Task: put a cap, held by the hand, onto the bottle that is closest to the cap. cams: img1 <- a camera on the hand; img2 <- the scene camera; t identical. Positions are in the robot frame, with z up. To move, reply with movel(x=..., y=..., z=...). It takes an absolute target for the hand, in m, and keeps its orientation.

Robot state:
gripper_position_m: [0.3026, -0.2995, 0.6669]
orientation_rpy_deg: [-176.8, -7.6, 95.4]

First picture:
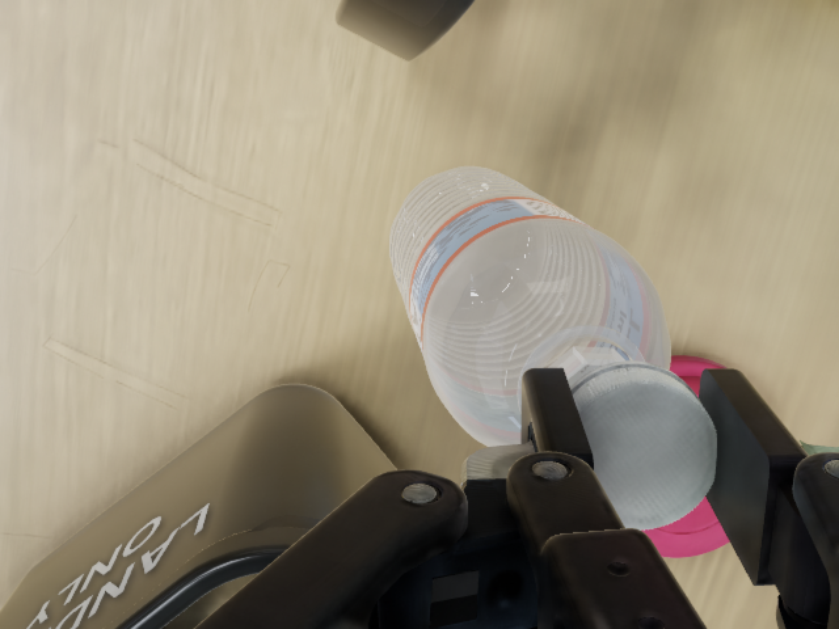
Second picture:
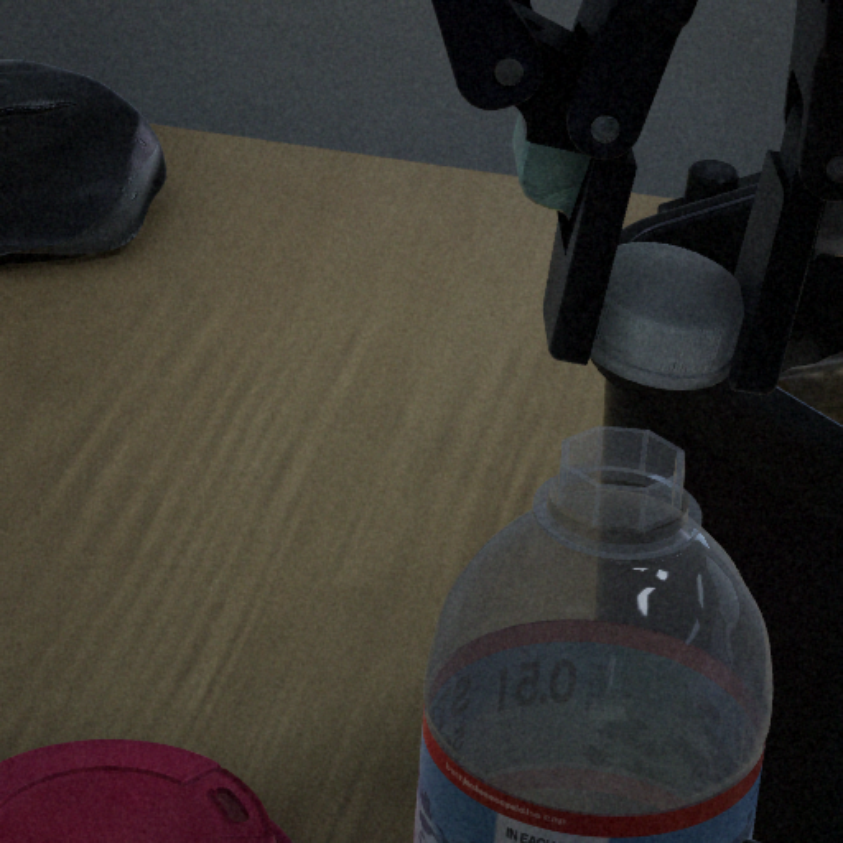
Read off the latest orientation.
[-176.8, -7.6, 95.4]

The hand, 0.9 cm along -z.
movel(x=0.3026, y=-0.2995, z=0.6579)

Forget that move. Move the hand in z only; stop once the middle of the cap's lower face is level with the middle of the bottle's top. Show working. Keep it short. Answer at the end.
Now at [0.3026, -0.2995, 0.6669]
Move by [0.0000, 0.0000, -0.0262]
x: 0.3026 + 0.0000 = 0.3026
y: -0.2995 + 0.0000 = -0.2995
z: 0.6669 - 0.0262 = 0.6407
So: movel(x=0.3026, y=-0.2995, z=0.6407)
